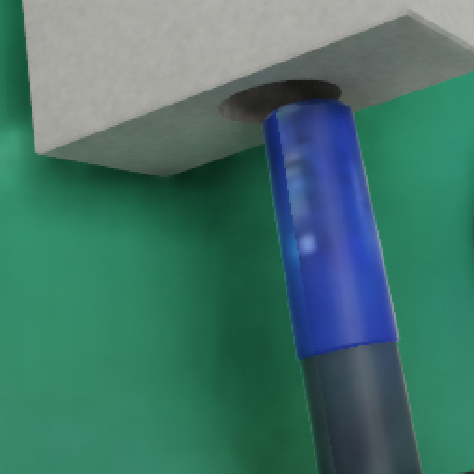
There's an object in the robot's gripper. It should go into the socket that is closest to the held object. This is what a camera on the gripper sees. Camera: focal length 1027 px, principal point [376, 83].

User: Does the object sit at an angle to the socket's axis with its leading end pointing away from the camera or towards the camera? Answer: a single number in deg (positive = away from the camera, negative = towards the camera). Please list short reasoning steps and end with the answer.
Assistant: If it were straight, the object would be seen about 73° from end-on
It's seen about 72° from end-on
Its back end leans 73 - 72 = 1° towards the camera, so its leading end points away from the camera
Final answer: 1
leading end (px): [306, 113]
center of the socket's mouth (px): [279, 102]
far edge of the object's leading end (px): [308, 126]
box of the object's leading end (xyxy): [261, 96, 351, 128]
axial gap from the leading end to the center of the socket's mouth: 2.8 mm
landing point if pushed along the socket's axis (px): [303, 98]
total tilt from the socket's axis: 1°
